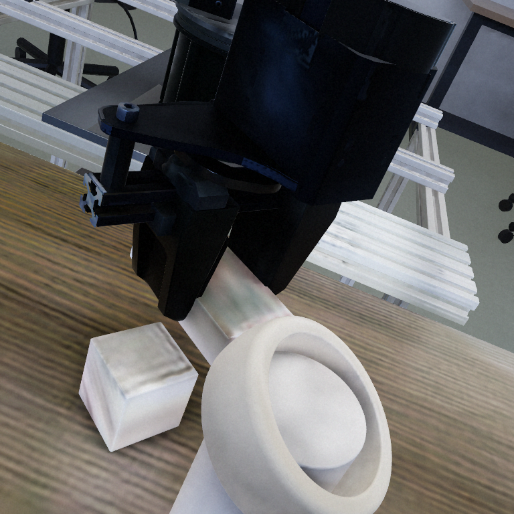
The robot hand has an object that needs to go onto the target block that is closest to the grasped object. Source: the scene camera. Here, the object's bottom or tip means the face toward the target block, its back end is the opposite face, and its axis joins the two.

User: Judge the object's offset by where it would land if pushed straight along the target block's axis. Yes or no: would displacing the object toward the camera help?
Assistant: Yes
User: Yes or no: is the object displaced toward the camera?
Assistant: No
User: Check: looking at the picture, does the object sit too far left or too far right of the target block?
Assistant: Too far right
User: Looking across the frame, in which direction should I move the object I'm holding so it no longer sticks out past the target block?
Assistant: To the left.
